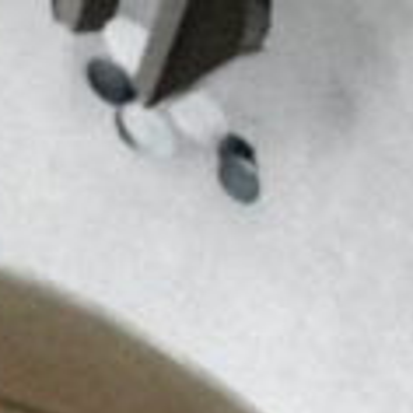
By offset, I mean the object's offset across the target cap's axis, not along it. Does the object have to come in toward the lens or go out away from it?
in

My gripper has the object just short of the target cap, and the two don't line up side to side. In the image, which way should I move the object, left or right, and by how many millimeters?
Right, 4 mm

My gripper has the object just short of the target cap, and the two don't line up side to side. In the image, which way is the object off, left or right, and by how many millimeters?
Left, 4 mm
